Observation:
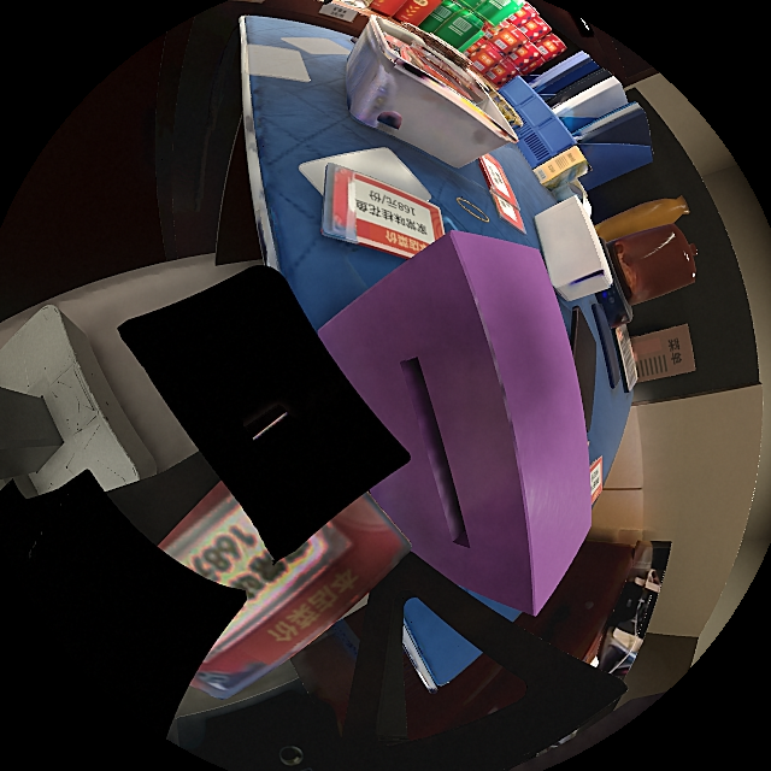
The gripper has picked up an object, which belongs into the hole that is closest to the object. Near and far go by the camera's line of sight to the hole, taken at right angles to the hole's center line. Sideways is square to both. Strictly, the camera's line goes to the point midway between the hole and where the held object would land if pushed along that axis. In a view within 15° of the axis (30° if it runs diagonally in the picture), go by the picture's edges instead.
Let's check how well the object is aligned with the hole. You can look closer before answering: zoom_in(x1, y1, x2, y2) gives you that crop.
zoom_in(130, 300, 500, 670)
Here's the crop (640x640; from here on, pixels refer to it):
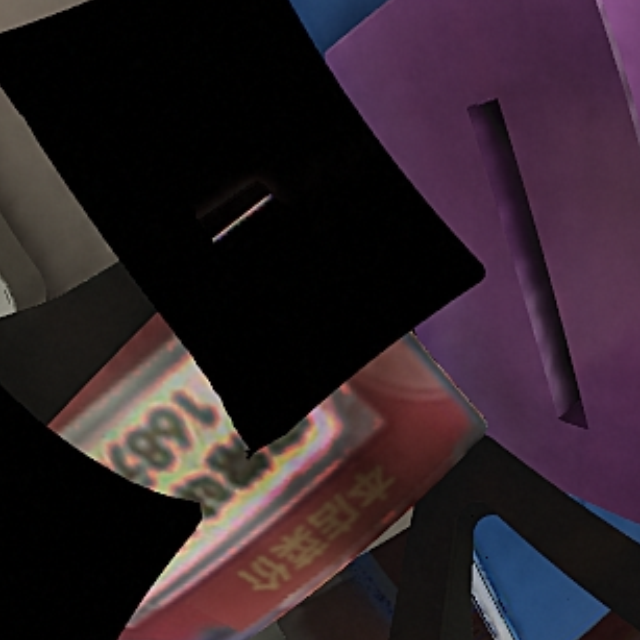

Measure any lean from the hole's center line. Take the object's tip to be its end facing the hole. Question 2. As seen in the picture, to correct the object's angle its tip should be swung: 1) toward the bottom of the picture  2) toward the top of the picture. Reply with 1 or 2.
1

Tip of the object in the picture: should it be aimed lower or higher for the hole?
lower

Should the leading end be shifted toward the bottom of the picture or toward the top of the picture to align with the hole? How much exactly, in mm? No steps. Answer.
Down, 5.4 mm

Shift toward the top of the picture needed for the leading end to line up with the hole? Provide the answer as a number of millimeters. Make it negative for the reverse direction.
-5.4

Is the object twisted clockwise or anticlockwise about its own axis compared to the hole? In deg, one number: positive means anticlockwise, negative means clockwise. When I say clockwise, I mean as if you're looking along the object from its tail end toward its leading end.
-2

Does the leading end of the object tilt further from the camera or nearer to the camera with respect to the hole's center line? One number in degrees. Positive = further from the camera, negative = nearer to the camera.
-11

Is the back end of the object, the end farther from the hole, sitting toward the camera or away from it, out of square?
Away from it

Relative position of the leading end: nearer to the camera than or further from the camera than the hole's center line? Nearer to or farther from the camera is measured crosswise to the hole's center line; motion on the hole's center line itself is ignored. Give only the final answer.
Further

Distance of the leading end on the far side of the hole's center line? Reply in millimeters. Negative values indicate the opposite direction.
8.0
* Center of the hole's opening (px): x=534, y=283
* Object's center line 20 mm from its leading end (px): x=313, y=403
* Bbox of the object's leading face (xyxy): [293, 181, 491, 425]
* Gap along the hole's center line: 21.4 mm
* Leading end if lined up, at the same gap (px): x=436, y=343
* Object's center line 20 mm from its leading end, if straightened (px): x=294, y=376
